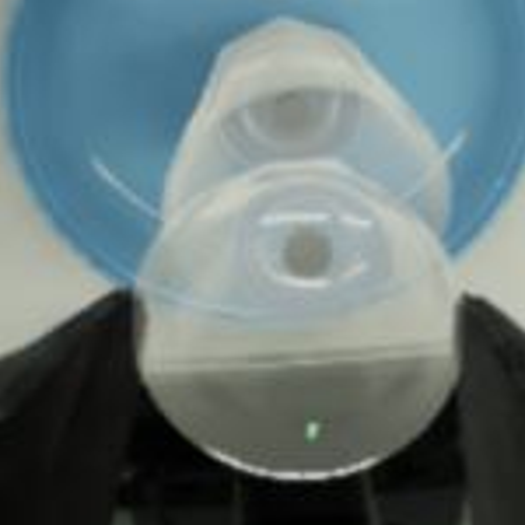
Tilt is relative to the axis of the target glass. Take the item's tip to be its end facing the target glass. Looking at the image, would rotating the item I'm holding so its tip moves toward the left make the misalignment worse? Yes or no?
No
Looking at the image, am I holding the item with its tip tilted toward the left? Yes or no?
No
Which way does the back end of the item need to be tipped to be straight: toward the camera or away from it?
The back end needs to be tipped away from the camera.
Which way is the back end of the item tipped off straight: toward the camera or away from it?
The back end is tipped toward the camera.
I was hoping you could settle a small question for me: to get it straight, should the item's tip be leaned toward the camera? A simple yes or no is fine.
Yes
